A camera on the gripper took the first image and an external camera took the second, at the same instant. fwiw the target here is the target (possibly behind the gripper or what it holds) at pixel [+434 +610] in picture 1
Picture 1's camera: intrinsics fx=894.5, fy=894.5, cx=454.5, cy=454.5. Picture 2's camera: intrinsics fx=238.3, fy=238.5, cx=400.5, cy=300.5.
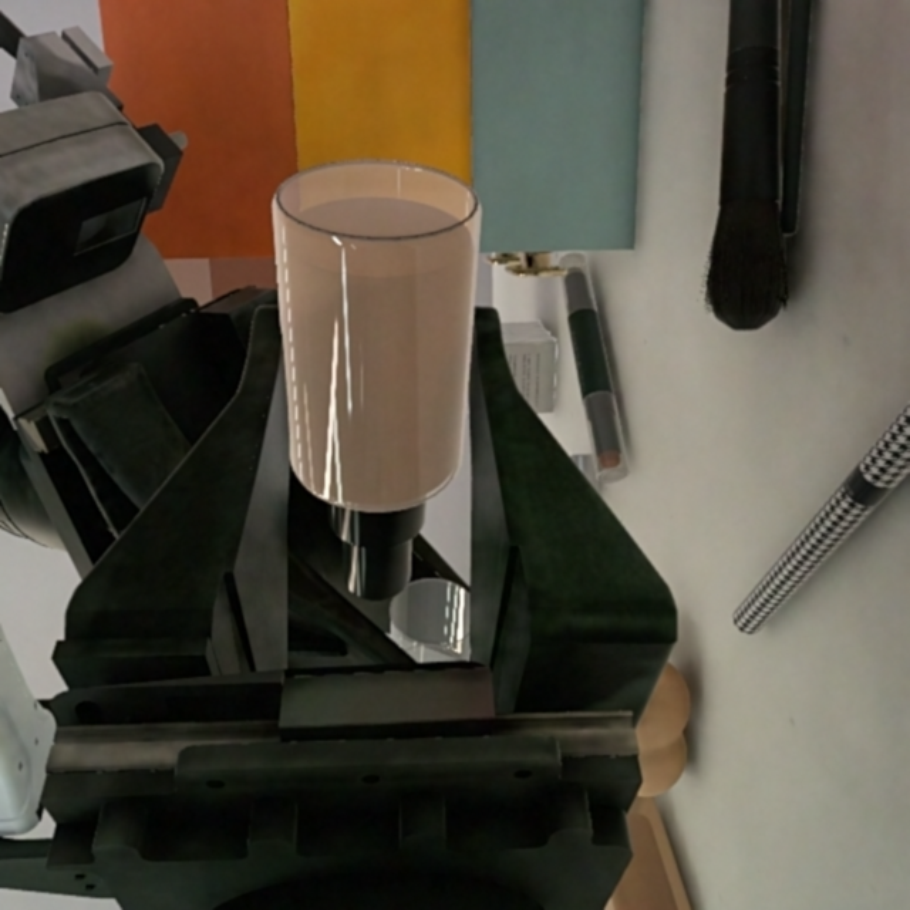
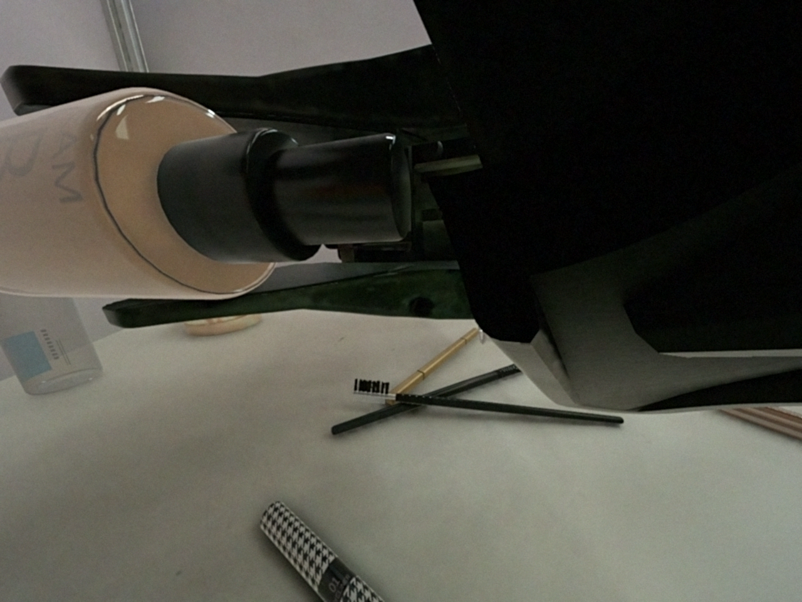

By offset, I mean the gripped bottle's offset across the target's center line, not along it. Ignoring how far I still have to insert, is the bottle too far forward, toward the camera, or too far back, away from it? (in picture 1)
It's too far forward.
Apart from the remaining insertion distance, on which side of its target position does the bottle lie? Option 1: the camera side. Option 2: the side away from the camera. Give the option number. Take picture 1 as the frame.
1
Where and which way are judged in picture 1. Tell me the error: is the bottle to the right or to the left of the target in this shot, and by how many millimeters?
To the left, 14.8 millimeters
